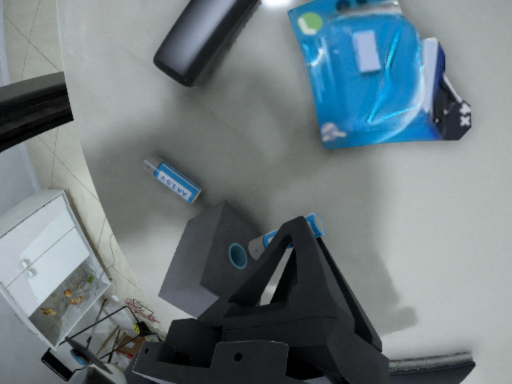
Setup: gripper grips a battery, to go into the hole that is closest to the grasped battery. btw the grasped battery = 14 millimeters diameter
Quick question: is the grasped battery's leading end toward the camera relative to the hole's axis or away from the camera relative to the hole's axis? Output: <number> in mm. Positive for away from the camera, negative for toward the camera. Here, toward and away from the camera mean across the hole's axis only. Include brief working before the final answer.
Leading end at (253, 251), hole at (238, 255)
Gap along the axis ≈ 6.1 mm
Pushed straight in, it lands at (246, 253)
Its miss has a component of 8.5 px away from the camera
Scale that way ≈ 0.9 px/mm
Offset = 8.5 / 0.9 = 9.4 mm
Answer: 9.4
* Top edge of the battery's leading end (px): (249, 241)
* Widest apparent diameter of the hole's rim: 22 px
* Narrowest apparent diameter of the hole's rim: 14 px
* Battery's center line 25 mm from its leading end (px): (284, 238)
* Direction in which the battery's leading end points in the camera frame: [-0.76, 0.42, 0.49]
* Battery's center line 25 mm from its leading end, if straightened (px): (284, 238)
